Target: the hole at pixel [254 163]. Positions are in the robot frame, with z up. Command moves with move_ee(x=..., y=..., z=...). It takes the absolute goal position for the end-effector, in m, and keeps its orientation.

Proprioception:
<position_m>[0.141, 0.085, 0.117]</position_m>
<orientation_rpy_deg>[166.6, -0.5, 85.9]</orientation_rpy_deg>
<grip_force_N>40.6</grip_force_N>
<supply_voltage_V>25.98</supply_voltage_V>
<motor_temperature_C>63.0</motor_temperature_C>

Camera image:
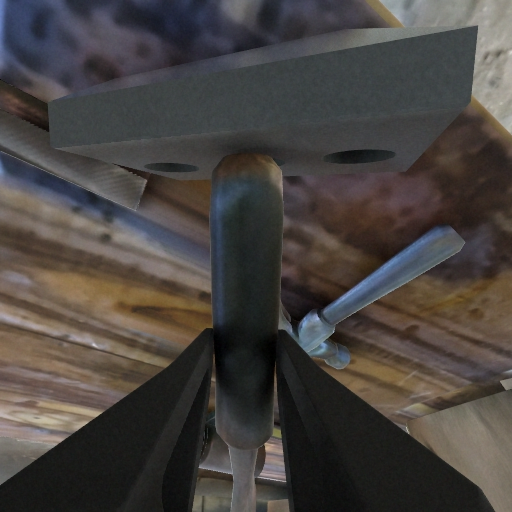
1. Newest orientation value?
[166.6, -0.5, 85.9]
